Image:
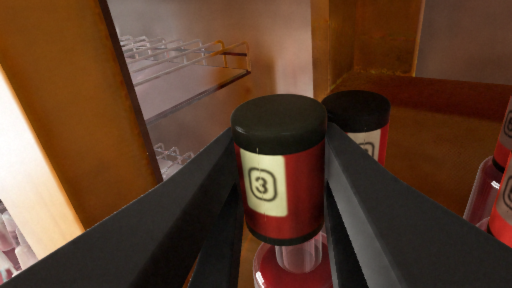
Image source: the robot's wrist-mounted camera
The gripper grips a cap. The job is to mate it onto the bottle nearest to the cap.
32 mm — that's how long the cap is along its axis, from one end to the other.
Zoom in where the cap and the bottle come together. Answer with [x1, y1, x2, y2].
[160, 60, 370, 270]
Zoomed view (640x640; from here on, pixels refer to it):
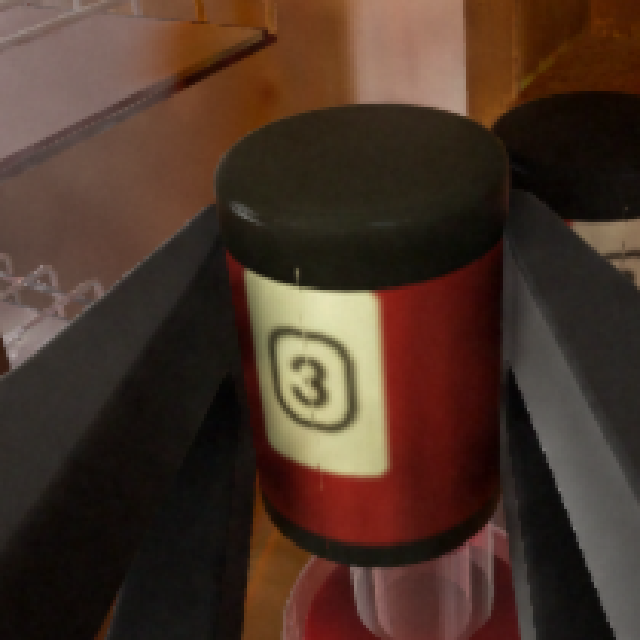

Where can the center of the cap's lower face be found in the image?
(379,476)

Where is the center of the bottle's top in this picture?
(417,505)

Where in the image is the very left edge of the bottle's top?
(344,508)

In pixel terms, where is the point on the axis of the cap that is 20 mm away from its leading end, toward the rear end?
(367,286)

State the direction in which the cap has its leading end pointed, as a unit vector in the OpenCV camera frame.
[0.09, 0.87, 0.49]

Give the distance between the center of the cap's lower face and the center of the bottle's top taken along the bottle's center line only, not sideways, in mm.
2.3

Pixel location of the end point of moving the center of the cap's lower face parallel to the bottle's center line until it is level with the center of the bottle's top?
(381,495)

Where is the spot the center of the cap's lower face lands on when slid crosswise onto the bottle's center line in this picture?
(416,486)

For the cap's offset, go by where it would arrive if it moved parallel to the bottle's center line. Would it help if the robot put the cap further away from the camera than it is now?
No

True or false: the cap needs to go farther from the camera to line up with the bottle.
False

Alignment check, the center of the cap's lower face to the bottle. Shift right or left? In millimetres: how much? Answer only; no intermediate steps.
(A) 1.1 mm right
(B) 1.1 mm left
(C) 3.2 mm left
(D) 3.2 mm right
D

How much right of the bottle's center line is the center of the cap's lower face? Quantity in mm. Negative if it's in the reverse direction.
-3.2

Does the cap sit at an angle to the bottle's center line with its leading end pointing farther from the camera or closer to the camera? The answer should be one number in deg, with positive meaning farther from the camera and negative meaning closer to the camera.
-0.9

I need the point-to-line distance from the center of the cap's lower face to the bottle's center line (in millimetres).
3.5
